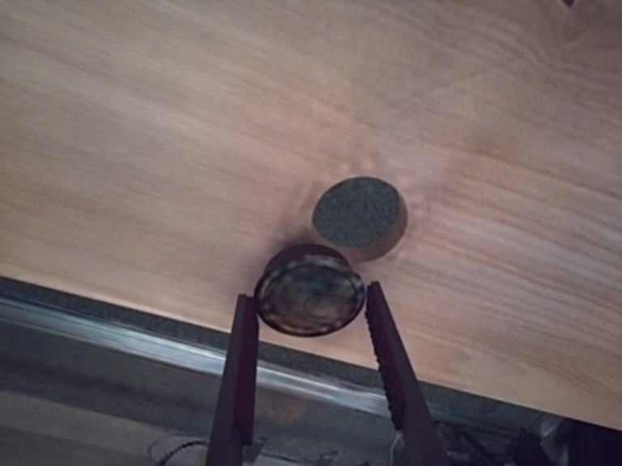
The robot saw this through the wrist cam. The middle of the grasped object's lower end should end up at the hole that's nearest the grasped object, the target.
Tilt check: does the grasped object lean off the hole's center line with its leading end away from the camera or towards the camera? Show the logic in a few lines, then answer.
If it were straight, the grasped object would be seen about 35° from end-on
It's seen about 41° from end-on
Its tail end leans 41 - 35 = 6° away from the camera, so its leading end points towards the camera
Final answer: Towards
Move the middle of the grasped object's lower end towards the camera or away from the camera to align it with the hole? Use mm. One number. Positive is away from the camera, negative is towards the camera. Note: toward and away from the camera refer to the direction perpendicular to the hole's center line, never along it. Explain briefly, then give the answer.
Leading end at [307, 280], hole at [359, 222]
Gap along the axis ≈ 10.1 mm
Pushed straight in, it lands at [306, 268]
Its miss has a component of 34.8 px away from the camera
Scale that way ≈ 1.81 px/mm
Offset = 34.8 / 1.81 = 19.2 mm
Final answer: -19.2
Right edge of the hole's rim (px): [408, 213]
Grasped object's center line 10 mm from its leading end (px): [308, 294]
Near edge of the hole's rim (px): [353, 177]
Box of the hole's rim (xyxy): [312, 177, 408, 263]
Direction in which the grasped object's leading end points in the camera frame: [-0.06, -0.56, 0.82]
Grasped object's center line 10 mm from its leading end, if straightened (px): [308, 292]
